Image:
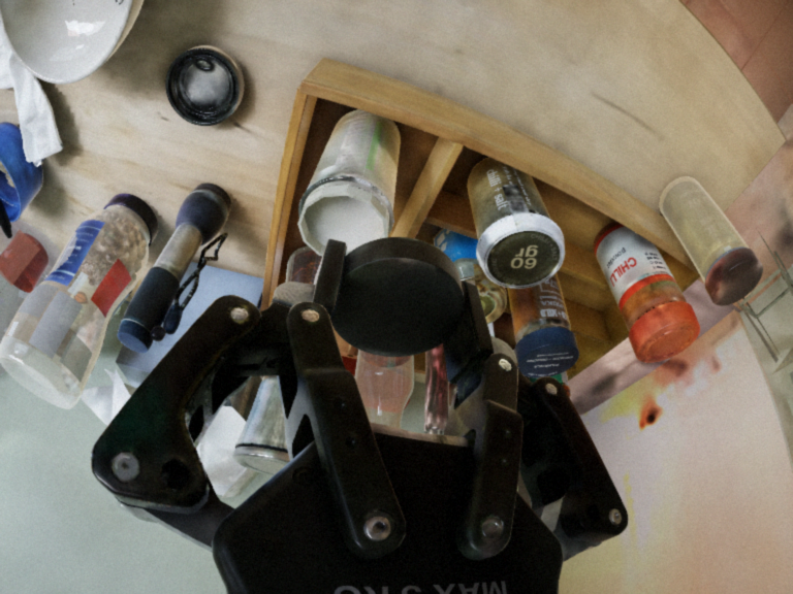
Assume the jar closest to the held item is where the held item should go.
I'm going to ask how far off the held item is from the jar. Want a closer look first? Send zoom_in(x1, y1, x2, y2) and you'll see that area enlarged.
zoom_in(220, 90, 530, 400)
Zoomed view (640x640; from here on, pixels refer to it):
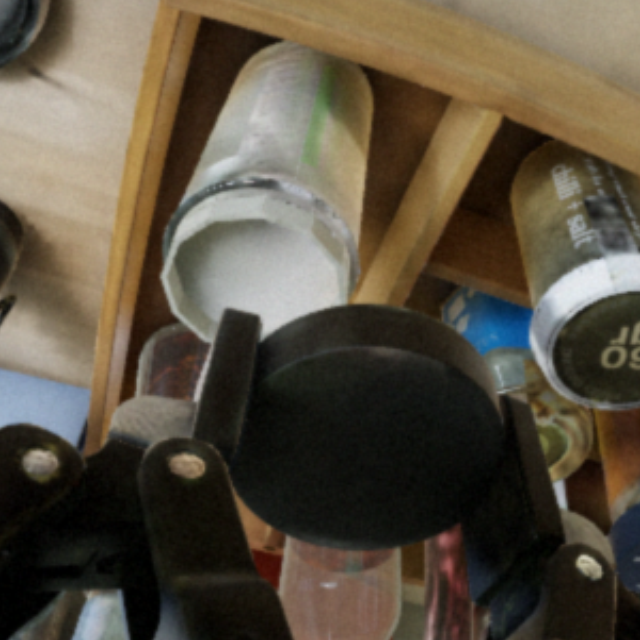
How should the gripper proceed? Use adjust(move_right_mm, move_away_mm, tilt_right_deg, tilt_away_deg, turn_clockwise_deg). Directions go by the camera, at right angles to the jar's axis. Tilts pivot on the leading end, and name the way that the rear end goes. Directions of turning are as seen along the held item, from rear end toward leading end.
adjust(-26.6, 10.6, -3, 8, 0)
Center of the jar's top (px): [253, 290]
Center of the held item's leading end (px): [364, 417]
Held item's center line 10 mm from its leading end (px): [365, 454]
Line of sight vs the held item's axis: 41°
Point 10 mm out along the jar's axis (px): [246, 318]
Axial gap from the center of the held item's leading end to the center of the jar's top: 43.3 mm
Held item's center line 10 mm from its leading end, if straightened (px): [361, 459]
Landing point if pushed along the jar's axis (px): [373, 272]
